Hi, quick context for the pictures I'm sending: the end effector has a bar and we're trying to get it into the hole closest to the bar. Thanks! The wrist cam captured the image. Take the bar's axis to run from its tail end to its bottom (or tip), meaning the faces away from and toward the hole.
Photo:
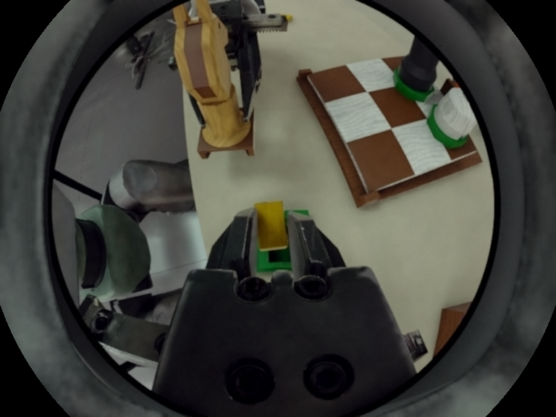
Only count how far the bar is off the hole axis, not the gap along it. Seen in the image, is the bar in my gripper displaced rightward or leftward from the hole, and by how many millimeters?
Leftward, 6 mm
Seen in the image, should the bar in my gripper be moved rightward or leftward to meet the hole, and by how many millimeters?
Rightward, 6 mm
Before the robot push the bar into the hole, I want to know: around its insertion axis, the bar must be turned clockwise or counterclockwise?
Clockwise
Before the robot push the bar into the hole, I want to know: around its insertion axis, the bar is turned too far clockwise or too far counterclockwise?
Too far counterclockwise
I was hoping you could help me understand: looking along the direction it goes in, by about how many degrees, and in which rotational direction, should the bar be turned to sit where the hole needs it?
5° clockwise
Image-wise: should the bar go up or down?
Down
